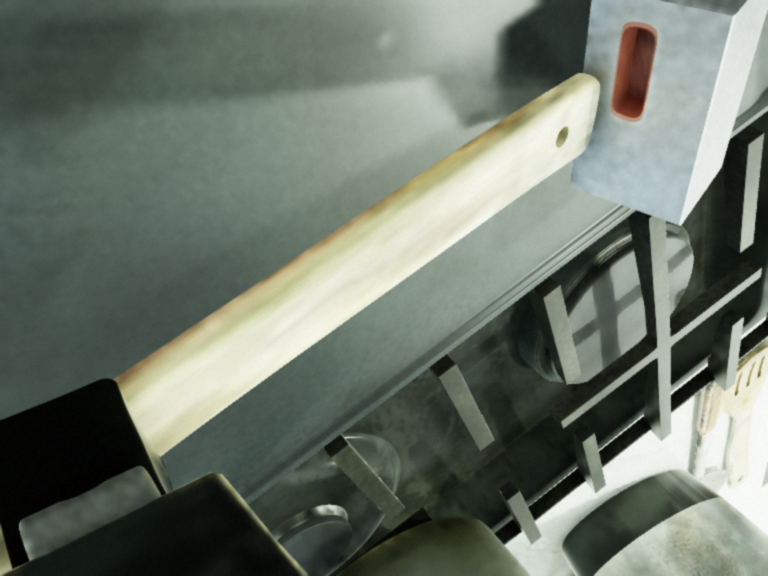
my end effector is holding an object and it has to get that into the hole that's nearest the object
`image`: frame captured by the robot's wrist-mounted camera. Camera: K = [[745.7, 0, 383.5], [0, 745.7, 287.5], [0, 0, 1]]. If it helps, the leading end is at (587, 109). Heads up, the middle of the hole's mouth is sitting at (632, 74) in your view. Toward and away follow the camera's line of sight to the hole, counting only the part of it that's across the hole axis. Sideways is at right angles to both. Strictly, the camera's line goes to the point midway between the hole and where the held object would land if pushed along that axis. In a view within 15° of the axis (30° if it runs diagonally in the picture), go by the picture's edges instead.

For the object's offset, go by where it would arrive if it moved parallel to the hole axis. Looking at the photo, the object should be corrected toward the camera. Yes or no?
Yes

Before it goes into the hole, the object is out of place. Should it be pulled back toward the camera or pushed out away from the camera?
Pulled back

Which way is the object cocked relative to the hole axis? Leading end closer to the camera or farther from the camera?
Farther

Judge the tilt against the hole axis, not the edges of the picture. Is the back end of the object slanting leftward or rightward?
It slants leftward.

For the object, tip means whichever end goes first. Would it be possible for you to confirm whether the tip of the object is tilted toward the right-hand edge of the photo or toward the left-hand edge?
It is tilted toward the right-hand edge.
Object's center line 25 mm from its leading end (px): (543, 141)
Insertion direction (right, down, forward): [0.60, -0.61, 0.52]
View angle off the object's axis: 34 degrees
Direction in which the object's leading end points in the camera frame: [0.64, -0.49, 0.58]
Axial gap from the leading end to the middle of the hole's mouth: 2 mm
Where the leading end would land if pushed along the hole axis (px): (590, 106)
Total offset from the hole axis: 18 mm
